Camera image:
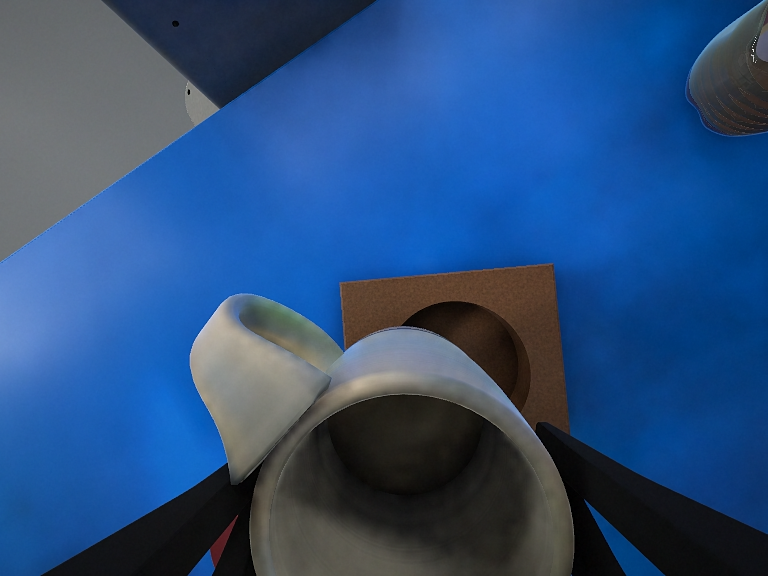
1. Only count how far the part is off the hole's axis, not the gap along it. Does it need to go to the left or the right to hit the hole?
right

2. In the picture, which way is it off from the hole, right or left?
left

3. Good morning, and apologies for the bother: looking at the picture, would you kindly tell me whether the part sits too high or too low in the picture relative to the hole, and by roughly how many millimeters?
Too low, by 11.7 mm

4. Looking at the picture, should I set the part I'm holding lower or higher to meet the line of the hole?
higher

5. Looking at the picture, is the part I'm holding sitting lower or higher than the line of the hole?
lower

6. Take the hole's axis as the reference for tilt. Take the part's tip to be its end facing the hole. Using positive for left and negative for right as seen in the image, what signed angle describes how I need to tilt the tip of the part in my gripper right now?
-5°

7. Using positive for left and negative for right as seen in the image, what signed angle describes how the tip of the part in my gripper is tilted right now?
5°
